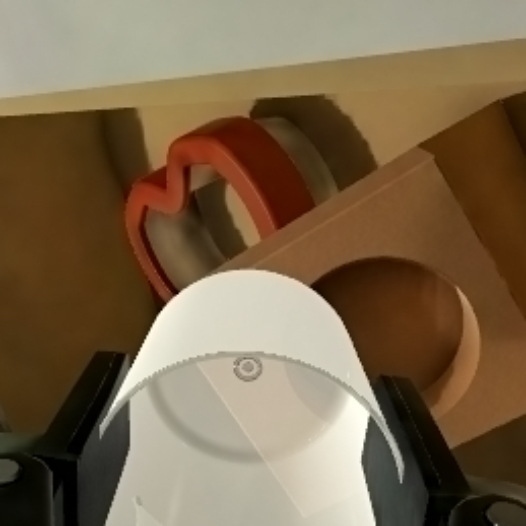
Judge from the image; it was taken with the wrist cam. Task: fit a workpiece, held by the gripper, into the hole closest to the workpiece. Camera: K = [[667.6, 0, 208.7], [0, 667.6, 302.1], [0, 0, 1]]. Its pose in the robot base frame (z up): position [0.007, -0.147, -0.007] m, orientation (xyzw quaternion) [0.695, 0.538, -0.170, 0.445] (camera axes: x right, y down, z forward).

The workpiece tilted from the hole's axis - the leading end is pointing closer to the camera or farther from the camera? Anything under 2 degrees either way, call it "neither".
neither
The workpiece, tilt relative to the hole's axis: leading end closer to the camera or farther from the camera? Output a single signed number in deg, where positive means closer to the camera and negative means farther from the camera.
1
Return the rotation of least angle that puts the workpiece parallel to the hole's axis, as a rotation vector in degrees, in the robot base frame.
[3, -1, 1]
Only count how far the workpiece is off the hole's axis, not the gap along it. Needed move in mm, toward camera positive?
-8 mm
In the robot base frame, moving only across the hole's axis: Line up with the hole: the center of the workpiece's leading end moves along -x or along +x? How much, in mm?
15 mm +x
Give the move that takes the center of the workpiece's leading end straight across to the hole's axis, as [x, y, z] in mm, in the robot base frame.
[15.1, 19.9, -18.0]
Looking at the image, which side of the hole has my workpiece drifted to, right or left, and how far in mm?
Left, 30 mm
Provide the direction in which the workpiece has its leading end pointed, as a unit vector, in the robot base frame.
[-0.03, -0.71, -0.70]
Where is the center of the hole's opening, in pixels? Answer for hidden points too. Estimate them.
[379, 350]
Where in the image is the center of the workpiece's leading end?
[247, 366]
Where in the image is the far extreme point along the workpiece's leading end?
[256, 455]
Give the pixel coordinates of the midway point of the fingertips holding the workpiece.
[246, 407]
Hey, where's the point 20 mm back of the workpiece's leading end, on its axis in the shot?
[246, 409]
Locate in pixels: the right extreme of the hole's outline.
[480, 345]
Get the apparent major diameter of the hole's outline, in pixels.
198
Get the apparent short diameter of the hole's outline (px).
178
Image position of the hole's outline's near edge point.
[375, 256]
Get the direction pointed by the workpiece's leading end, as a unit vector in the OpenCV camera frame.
[0.07, -0.31, 0.95]
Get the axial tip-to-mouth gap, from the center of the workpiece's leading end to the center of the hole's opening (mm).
24
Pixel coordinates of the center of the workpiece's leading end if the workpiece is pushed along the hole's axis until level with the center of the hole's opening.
[255, 328]
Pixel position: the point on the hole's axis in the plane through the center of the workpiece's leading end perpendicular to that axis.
[391, 392]
